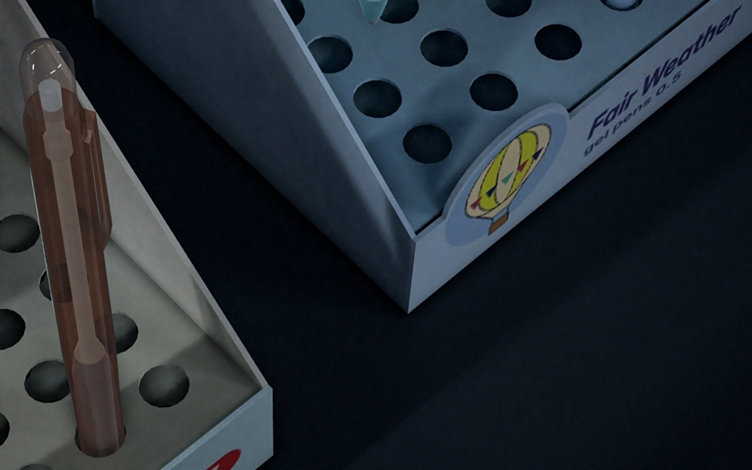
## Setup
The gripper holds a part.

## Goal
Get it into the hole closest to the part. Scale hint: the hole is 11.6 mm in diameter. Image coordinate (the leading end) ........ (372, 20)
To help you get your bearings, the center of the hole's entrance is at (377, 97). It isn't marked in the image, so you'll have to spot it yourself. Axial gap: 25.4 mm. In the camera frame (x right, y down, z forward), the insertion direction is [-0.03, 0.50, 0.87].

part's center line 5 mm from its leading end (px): (372, 7)
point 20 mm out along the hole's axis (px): (379, 49)
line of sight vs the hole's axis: 34°
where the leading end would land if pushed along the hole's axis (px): (369, 83)
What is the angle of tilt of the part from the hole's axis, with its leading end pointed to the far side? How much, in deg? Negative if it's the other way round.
0
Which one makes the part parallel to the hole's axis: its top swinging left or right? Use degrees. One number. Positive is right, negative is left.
1
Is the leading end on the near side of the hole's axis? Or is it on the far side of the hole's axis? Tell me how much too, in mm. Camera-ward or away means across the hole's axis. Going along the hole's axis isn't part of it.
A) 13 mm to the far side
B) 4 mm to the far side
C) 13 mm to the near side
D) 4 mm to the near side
B
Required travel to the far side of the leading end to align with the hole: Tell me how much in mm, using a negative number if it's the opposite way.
-4
